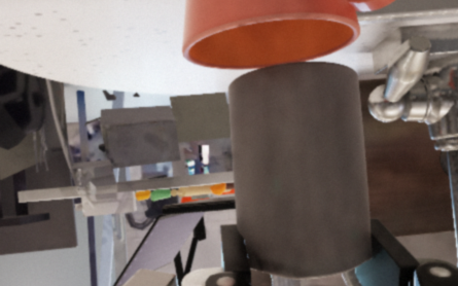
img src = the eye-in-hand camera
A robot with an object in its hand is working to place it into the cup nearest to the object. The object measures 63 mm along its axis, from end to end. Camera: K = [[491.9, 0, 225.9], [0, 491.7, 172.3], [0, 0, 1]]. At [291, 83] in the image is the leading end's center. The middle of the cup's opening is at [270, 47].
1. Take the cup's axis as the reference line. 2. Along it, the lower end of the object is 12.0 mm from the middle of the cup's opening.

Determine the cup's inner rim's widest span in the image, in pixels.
165 px
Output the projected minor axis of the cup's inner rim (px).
44 px
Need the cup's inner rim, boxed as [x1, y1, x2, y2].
[189, 19, 353, 68]
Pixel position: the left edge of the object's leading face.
[228, 89]
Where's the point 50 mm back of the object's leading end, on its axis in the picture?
[303, 232]
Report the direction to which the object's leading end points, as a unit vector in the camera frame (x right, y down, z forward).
[-0.06, -0.99, 0.13]
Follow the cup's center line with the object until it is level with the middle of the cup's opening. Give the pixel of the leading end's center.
[288, 48]
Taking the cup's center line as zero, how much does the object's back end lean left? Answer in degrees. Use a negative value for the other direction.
+1
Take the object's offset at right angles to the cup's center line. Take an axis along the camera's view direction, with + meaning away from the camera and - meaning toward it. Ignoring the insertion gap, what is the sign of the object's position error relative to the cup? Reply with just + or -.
+
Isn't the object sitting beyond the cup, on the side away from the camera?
Yes
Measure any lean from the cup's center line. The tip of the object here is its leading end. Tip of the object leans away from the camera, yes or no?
Yes
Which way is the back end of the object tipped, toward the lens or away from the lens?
Toward the lens
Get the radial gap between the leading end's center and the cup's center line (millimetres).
6.8 mm
